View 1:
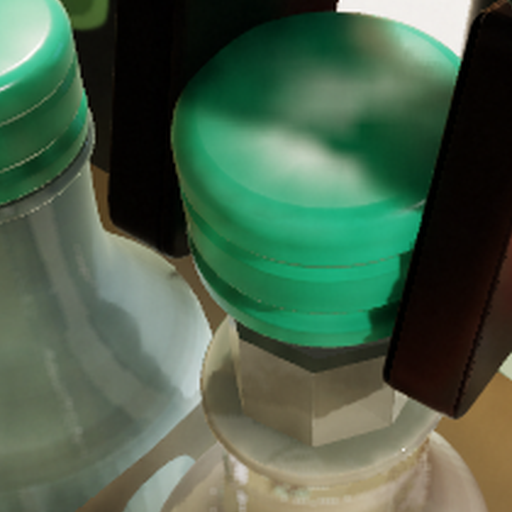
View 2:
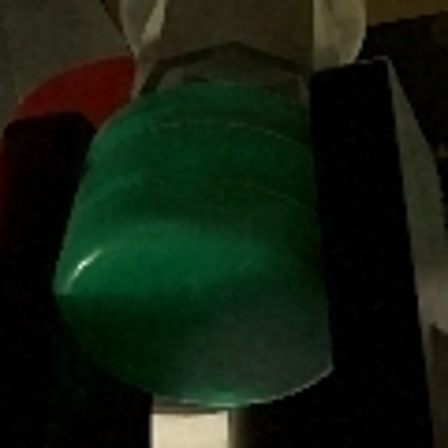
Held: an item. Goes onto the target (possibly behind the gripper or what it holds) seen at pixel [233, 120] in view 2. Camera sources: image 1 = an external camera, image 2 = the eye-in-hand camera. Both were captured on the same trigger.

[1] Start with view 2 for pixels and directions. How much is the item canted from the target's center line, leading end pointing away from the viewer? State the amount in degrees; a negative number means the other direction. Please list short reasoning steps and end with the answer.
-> If it were straight, the item would be seen about 49° from end-on
It's seen about 45° from end-on
Its back end leans 49 - 45 = 4° toward the viewer, so its leading end points away from the viewer
Final answer: 4
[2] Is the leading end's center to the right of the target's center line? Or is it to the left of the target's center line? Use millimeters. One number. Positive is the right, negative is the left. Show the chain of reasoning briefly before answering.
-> Leading end at [222, 186], target at [233, 120]
Gap along the axis ≈ 8.5 mm
Pushed straight on, it lands at [229, 121]
Its miss has a component of 4.2 px to the left
Scale that way ≈ 10.37 px/mm
Offset = 4.2 / 10.37 = 0.4 mm
Final answer: -0.4
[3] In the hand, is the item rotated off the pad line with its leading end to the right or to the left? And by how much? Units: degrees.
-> 0 degrees
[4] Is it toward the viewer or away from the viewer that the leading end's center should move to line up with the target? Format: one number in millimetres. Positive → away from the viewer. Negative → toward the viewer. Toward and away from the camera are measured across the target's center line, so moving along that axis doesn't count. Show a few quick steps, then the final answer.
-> View 2: leading end at [222, 186], target at [233, 120]
View 1: leading end at [340, 227], target at [333, 282]
Let g be the gap along the axis, d the offset away from view 2's camera, and s the offset to the right in view 2
s ≈ -0.4 mm
In view 2 it looks 6.2 mm out along the axis: 0.71 g + 0.7 d = 6.2
In view 1 it looks 0.4 mm across the axis (right is positive): 0.84 d - 0.54 s = 0.4
Solving: g = 8.5 mm, d = 0.2 mm
Final answer: -0.2
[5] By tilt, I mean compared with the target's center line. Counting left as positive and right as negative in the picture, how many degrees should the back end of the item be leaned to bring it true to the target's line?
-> -2°
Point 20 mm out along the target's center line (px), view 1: [338, 138]
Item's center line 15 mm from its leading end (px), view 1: [337, 118]
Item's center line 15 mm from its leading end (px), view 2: [205, 312]
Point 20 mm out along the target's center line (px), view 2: [217, 285]
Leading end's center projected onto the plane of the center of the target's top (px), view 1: [338, 283]
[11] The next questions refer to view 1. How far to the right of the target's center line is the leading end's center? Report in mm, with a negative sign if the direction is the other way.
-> 0.4
